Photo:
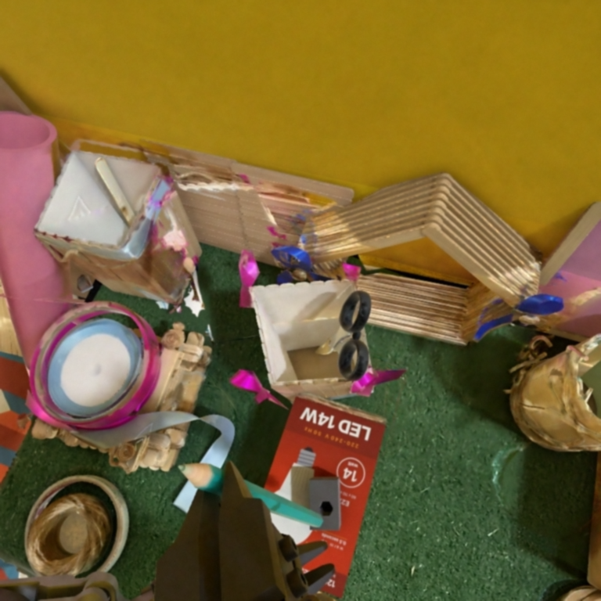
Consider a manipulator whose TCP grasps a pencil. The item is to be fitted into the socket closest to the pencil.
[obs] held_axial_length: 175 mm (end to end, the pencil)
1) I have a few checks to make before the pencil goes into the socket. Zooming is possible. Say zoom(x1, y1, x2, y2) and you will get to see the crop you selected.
zoom(260, 480, 360, 580)
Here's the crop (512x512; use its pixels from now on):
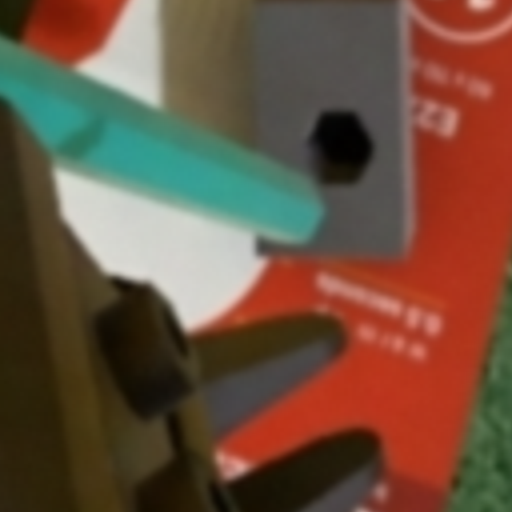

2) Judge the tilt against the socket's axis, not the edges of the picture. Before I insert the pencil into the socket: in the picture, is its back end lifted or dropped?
Lifted

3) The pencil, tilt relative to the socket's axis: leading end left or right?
Right

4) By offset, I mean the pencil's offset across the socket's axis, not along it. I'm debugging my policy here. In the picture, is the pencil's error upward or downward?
Downward

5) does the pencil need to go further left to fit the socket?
no

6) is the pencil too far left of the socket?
yes

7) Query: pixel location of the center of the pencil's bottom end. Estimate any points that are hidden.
(292, 209)

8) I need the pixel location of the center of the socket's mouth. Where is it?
(337, 148)

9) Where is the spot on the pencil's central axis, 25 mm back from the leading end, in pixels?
(242, 189)

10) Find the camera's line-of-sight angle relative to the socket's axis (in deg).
8

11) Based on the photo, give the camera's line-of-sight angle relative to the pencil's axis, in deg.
13

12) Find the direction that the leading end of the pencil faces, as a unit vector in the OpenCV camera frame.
[0.24, 0.48, 0.84]

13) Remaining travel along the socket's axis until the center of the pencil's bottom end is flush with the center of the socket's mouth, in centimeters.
Can't tell exactly from nearly end-on: roughly 1.2 to 4.7 cm. A look from the side would help.

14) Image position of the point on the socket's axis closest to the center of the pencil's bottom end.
(316, 181)

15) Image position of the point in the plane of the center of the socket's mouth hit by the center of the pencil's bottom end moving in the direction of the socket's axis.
(315, 172)

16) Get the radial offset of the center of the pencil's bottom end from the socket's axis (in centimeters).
0.4
